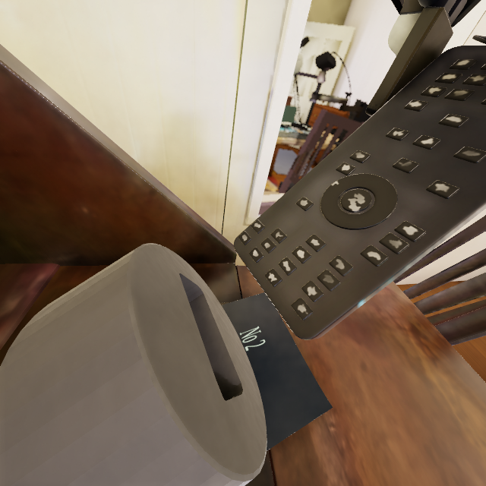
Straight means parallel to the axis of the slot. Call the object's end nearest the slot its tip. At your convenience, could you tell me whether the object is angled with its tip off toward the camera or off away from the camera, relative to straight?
Away
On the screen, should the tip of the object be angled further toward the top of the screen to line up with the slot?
Yes
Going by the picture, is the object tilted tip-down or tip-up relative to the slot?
tip-down
